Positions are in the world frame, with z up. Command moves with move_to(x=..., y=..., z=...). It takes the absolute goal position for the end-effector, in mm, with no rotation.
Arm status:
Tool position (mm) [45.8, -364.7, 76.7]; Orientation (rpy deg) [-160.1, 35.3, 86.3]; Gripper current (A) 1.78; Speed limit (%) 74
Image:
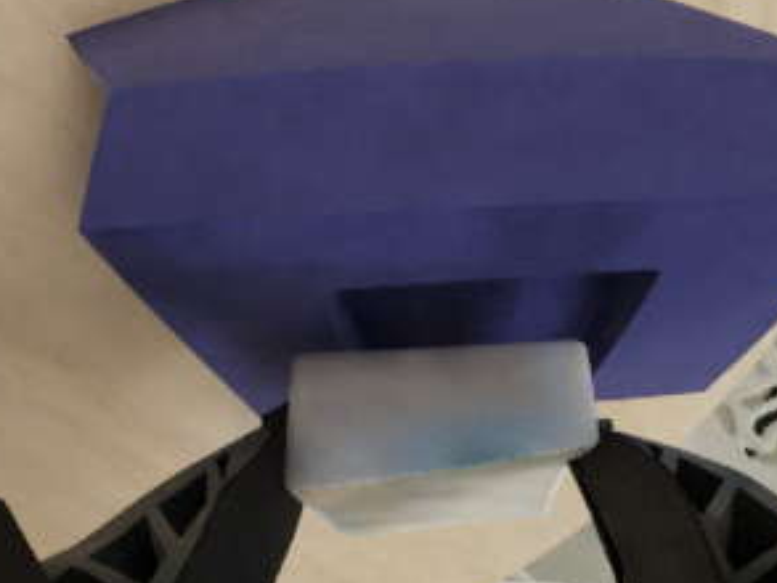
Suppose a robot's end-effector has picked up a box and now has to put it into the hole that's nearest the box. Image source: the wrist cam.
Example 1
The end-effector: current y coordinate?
-364.7
